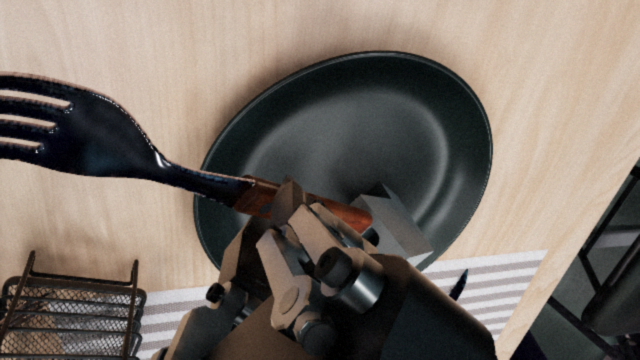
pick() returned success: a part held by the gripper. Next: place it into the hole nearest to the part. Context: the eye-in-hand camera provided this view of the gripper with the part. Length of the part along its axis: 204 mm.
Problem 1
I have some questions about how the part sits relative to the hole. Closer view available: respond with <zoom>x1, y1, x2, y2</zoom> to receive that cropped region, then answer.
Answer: <zoom>310, 170, 430, 290</zoom>
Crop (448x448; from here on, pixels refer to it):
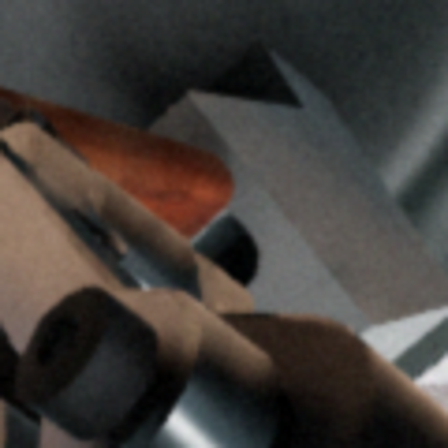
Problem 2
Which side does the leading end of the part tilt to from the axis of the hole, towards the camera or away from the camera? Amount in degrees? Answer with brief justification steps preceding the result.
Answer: Leading end at (187, 201)
10 mm back along its center line: (156, 193)
If it were straight, that would be at (162, 202)
The difference has a component of 5.3 px away from the camera
At about 6.46 px/mm, that's 5.3 / 6.46 = 0.8 mm
Its tail end leans asin(0.8 / 10) = 5° that way, so its leading end points towards the camera
Answer: towards, 5°
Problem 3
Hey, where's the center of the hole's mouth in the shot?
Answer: (196, 269)
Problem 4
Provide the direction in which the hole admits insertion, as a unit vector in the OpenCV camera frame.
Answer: [0.45, 0.09, 0.89]
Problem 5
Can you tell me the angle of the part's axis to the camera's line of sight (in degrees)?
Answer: 27°
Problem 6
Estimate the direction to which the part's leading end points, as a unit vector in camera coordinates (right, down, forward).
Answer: [0.52, 0.20, 0.83]
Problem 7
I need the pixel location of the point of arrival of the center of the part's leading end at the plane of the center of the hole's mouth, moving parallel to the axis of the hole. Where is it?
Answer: (196, 201)
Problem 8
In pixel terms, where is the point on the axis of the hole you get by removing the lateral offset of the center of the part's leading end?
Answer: (188, 270)
